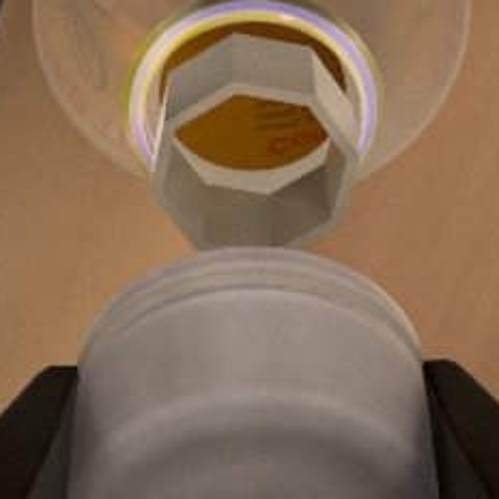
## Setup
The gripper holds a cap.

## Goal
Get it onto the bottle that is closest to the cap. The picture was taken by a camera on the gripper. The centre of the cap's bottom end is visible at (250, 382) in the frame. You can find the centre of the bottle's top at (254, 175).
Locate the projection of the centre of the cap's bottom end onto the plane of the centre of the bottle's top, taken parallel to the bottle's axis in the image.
(247, 157)

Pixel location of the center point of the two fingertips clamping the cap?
(250, 421)

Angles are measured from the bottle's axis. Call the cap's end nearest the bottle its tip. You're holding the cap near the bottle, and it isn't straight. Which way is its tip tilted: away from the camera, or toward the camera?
toward

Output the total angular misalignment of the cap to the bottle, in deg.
5°
